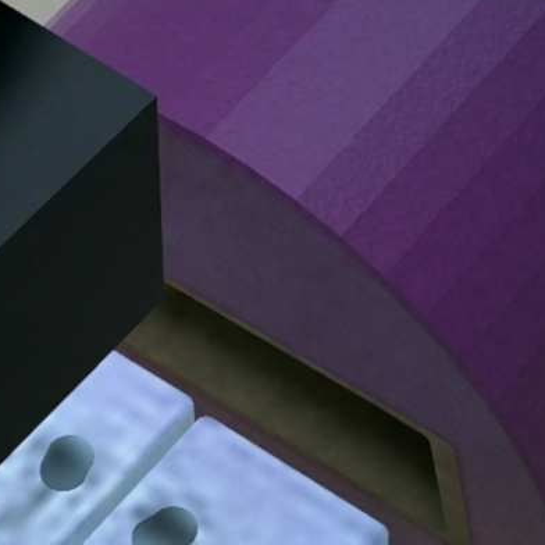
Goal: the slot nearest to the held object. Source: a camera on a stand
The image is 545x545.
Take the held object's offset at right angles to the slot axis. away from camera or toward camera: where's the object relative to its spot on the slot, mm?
toward camera, 1.6 mm
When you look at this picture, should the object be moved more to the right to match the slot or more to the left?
left
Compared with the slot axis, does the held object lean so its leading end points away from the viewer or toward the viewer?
Away
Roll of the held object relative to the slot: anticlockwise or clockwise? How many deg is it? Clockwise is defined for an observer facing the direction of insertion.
Clockwise, 7°
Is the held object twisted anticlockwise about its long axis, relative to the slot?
No
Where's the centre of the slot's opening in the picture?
[247, 374]
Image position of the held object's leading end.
[211, 446]
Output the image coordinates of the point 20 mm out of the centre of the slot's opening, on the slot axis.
[154, 477]
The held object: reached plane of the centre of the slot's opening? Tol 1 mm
No
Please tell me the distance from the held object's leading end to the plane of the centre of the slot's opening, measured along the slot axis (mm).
11.8 mm
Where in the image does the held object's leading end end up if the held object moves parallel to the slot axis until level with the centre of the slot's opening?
[266, 385]
